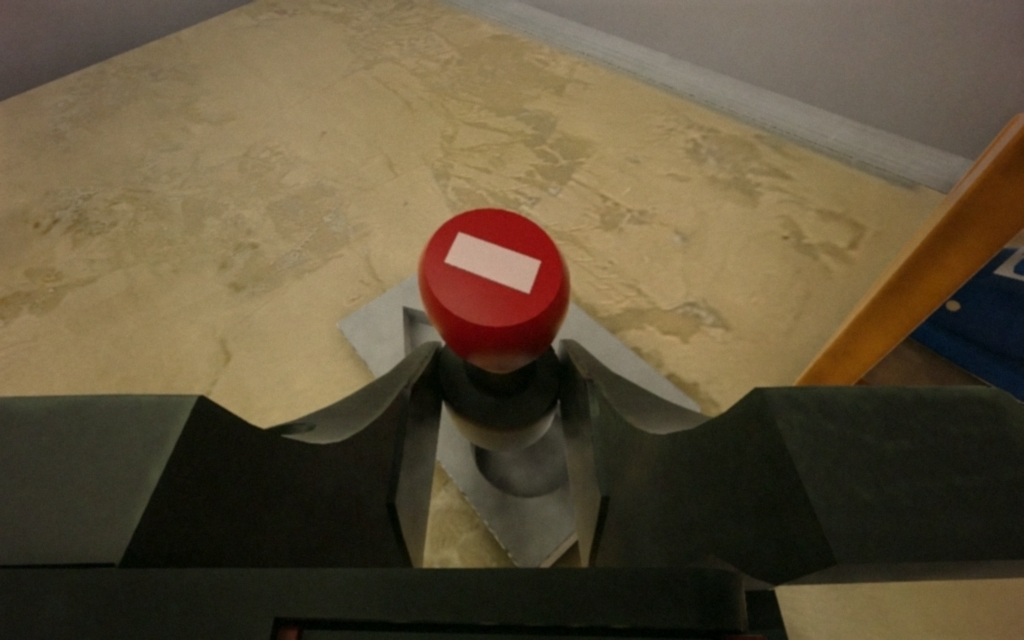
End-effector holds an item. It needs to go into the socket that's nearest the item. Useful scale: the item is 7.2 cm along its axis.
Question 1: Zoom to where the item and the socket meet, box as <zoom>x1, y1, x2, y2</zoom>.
<zoom>290, 100, 750, 560</zoom>
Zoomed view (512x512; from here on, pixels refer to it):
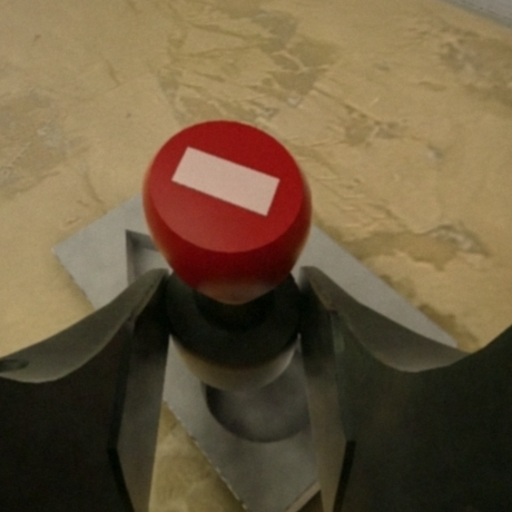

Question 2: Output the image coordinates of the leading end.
(233, 328)

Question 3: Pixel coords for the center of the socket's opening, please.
(260, 378)

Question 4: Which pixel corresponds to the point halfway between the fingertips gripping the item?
(232, 261)

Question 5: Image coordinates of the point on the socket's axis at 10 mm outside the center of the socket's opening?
(257, 366)

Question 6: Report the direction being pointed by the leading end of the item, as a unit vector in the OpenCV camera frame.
[0.02, 0.51, 0.86]

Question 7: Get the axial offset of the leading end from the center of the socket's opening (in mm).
19.4 mm

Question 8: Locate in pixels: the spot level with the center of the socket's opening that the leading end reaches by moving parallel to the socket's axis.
(240, 354)

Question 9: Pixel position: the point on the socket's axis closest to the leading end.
(255, 354)

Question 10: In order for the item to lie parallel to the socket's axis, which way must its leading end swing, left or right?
right

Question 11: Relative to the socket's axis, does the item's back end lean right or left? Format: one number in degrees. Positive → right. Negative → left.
3

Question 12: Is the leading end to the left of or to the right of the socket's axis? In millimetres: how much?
left, 4.6 mm

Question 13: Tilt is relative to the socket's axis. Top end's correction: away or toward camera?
away

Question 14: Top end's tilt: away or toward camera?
toward

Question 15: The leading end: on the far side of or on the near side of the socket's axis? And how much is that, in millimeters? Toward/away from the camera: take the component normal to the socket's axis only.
far side, 9.7 mm
